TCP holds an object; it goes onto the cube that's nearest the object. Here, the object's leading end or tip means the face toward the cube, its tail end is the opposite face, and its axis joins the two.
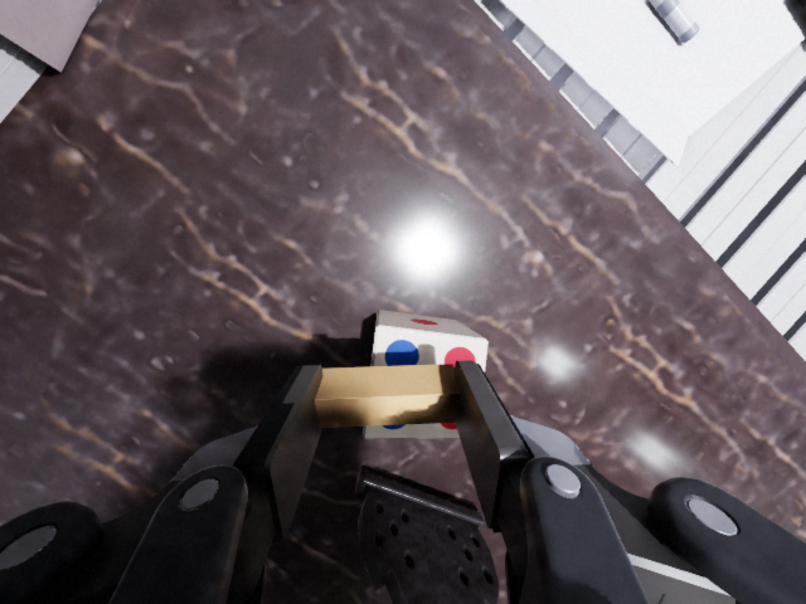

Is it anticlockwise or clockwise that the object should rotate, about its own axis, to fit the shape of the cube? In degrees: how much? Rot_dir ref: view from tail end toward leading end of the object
Clockwise, 5°
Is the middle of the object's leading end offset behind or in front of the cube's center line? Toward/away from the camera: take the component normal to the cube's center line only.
In front
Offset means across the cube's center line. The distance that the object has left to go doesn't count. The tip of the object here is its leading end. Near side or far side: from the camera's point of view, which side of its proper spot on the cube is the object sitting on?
Near side
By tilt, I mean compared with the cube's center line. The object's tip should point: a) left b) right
a
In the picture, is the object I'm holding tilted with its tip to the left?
No
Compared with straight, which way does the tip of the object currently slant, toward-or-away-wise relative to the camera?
Toward the camera
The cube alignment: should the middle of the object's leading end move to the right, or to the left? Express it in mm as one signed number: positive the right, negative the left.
+14.5
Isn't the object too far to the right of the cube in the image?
No
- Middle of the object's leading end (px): [388, 379]
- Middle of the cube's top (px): [426, 386]
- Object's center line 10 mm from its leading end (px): [388, 400]
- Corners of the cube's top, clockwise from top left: [371, 326], [489, 333], [477, 442], [363, 439]
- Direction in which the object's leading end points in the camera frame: [-0.08, -0.41, 0.91]
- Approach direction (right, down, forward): [-0.08, -0.10, 0.99]
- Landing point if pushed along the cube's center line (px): [386, 357]
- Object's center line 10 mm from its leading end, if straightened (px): [388, 391]
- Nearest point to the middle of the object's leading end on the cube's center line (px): [438, 415]
